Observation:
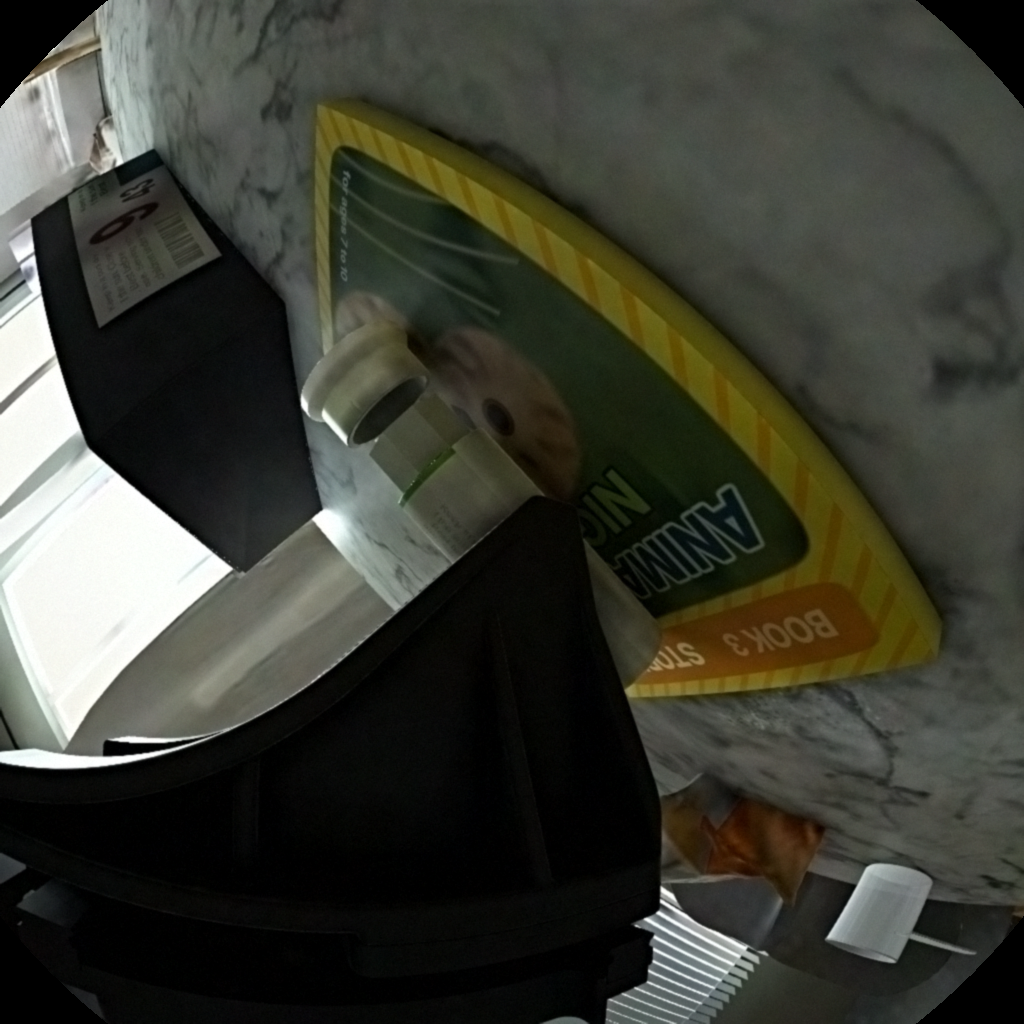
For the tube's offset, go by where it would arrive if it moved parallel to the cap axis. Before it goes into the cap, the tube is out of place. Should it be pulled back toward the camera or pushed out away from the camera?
Pushed out
